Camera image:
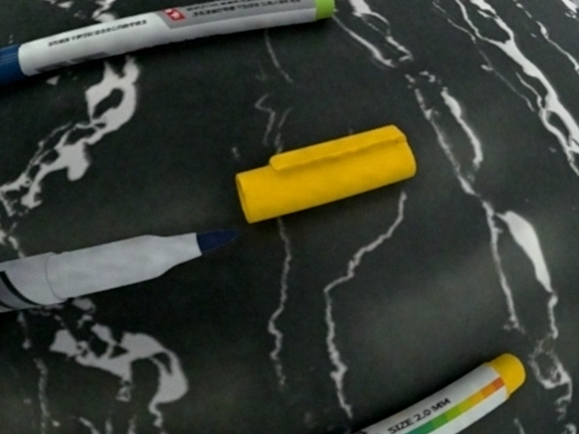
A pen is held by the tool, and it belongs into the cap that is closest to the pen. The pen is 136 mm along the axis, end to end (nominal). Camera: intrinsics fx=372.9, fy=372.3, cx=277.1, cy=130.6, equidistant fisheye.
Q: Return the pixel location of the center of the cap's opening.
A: [242, 198]
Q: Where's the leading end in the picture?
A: [238, 232]
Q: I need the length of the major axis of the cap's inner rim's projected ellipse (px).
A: 43 px
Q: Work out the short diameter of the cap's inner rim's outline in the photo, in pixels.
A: 5 px
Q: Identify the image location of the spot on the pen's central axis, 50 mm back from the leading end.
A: [7, 286]
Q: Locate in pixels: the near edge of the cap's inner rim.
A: [244, 197]
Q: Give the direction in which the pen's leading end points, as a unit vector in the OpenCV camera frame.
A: [0.95, -0.26, 0.17]
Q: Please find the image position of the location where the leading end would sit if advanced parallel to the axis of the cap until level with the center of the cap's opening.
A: [257, 227]
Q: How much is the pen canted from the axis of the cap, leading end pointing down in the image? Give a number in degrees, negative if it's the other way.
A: -1
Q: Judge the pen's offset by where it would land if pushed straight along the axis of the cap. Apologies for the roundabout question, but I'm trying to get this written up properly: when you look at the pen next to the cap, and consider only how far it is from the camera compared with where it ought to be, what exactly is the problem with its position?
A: It's too close to the camera
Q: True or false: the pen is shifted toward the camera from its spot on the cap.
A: True
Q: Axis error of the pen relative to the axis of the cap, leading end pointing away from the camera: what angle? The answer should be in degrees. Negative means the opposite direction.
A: -4
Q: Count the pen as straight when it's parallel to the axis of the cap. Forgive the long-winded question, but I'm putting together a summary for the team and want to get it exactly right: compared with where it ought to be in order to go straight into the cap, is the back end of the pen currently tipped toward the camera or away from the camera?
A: Away
